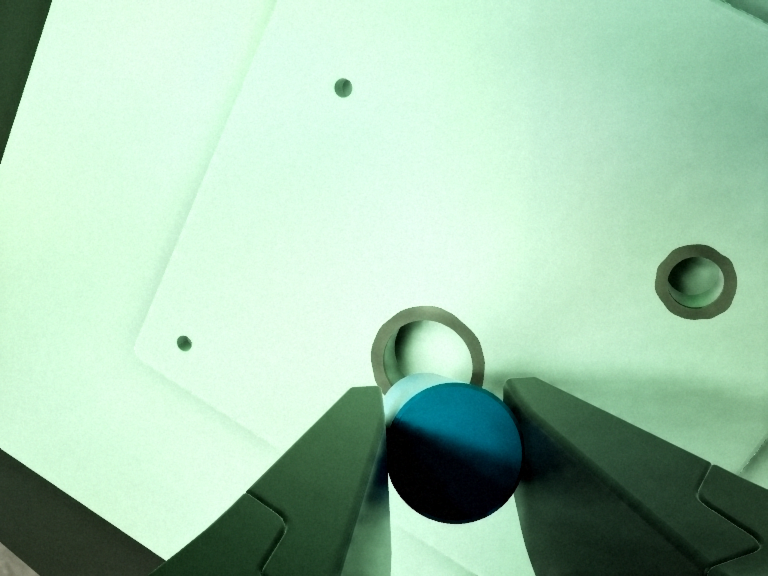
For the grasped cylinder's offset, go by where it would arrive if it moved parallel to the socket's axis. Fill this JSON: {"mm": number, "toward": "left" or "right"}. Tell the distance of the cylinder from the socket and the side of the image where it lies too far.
{"mm": 2.8, "toward": "right"}
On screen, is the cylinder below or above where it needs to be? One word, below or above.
below
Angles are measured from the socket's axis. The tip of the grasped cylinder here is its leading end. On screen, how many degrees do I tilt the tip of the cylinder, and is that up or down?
18.7°, up
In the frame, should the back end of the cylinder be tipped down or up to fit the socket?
down
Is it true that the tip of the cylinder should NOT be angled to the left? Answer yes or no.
yes
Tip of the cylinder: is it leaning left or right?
Left.
